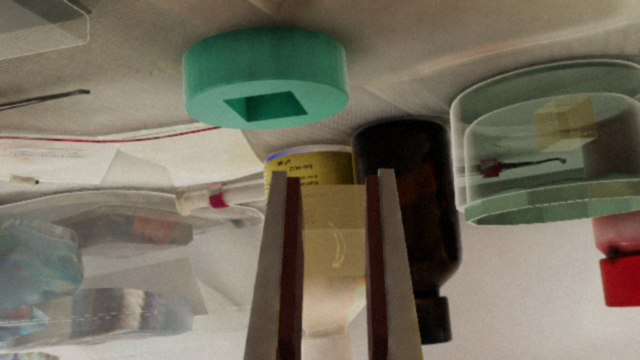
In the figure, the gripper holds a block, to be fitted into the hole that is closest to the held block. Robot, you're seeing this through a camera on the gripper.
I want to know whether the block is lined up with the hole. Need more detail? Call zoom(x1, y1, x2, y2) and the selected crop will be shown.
zoom(180, 0, 480, 300)
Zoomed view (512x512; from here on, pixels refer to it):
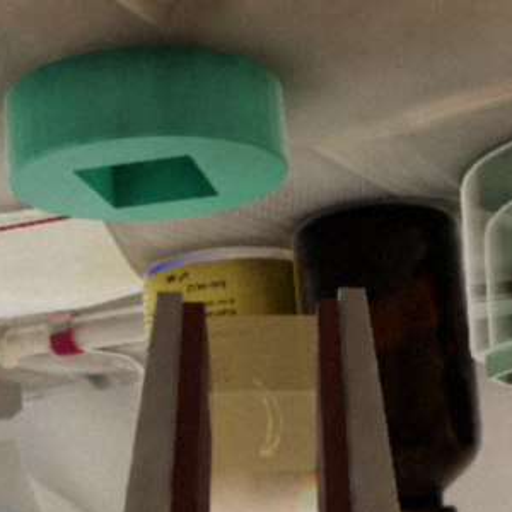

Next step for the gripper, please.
Swing the block's rear end 4.5° to the right and 29.5° away from the viewer, pivoting on its leading end. Turn it 10.7° anticlockwise, as seen from its rear end. Shift the block 15.7 mm to the left and 5.2 mm away from the viewer. Then push it straight in.

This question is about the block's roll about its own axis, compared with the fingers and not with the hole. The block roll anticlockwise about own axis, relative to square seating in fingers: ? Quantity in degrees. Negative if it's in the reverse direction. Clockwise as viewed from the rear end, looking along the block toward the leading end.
-1.0
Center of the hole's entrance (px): (149,183)
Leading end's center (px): (262,356)
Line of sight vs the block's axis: 52.4°
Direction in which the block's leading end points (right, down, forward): [0.00, -0.76, 0.65]
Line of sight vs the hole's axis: 72.6°
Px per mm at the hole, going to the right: 6.2
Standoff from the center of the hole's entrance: 30.5 mm
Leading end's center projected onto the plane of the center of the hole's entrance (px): (246,167)
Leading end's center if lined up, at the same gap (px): (161,369)
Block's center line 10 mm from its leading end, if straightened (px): (267,422)
